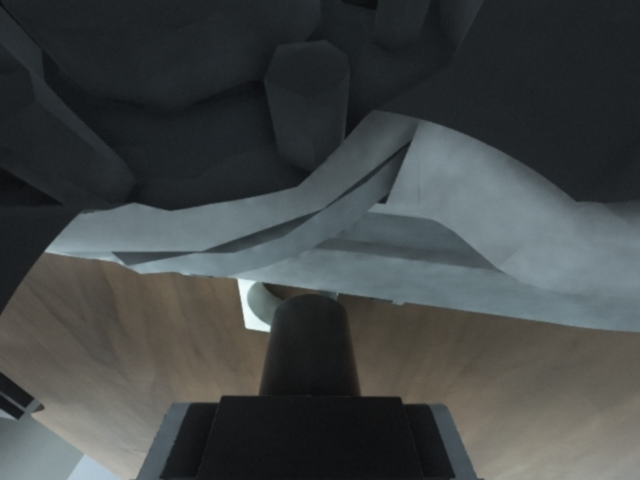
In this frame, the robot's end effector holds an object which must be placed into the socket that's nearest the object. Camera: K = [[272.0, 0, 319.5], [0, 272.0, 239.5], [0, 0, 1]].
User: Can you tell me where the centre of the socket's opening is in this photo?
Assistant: [287, 306]

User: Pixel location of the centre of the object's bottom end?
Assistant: [310, 323]

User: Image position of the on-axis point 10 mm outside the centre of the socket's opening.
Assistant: [282, 323]

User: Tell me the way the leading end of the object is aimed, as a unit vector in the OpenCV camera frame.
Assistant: [-0.02, -0.49, 0.87]

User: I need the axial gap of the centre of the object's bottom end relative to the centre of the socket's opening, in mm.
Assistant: 9 mm

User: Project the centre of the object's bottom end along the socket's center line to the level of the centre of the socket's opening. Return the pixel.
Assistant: [313, 307]

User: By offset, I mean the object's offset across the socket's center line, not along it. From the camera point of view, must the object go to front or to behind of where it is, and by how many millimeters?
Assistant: To behind, 4 mm

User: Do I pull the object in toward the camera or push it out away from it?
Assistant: Push it out away from the camera, 4 mm.

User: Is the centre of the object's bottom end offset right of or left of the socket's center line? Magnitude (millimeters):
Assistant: right, 13 mm

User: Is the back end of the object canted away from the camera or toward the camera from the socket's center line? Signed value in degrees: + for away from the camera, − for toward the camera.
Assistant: -9

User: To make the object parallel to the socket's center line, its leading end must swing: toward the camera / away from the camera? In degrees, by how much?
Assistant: toward, 9°
